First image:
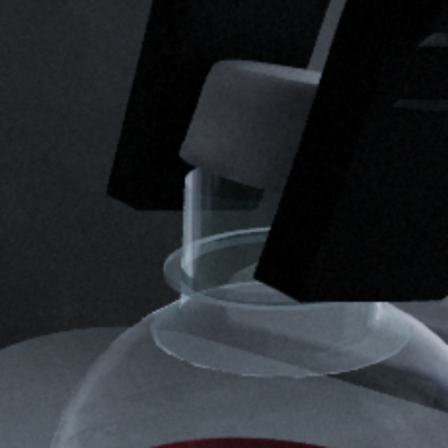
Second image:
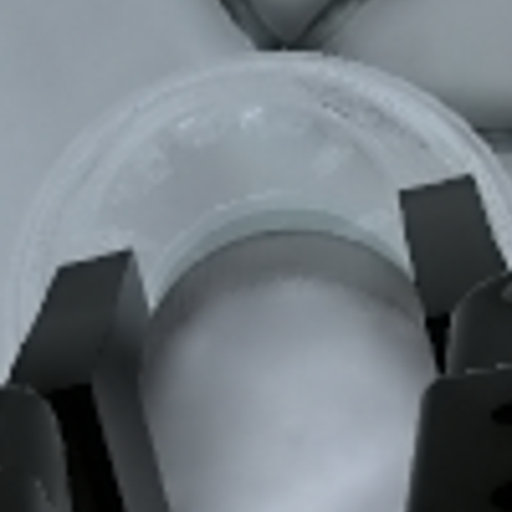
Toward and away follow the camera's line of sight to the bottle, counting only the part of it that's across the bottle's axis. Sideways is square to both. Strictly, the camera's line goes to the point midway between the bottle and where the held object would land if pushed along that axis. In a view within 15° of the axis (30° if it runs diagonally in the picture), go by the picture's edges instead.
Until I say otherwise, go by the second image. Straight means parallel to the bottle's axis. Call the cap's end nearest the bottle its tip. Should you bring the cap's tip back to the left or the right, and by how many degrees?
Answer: The left, 2°
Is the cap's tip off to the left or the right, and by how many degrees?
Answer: The right, 2°
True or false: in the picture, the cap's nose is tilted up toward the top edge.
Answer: True
